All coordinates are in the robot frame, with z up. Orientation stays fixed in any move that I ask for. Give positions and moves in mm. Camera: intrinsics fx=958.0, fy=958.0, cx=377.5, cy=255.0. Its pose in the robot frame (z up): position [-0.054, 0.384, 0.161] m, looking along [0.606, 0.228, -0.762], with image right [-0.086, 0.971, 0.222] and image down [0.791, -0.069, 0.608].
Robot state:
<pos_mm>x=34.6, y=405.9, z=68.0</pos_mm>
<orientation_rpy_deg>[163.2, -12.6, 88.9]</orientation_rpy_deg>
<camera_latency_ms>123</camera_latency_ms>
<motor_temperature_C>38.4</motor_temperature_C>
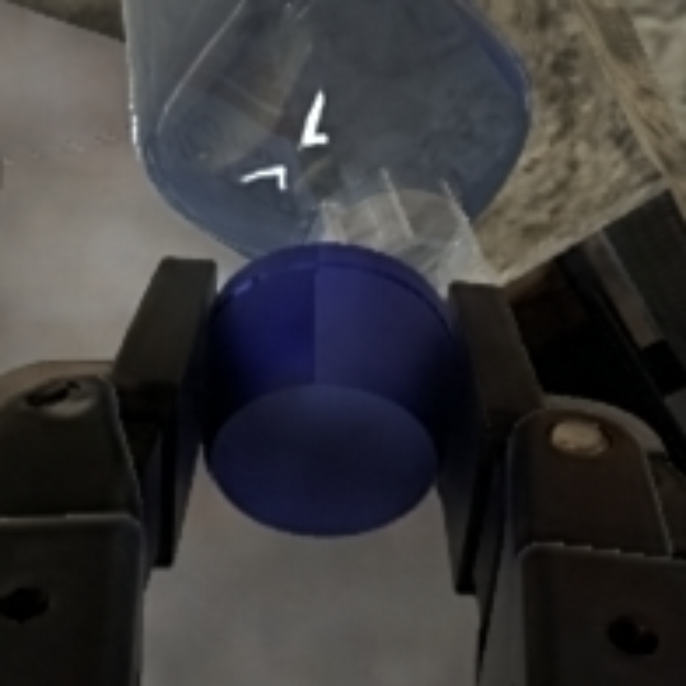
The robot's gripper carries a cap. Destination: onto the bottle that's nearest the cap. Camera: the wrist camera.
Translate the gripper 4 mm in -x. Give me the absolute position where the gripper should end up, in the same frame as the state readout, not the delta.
x=30.6, y=405.9, z=68.0
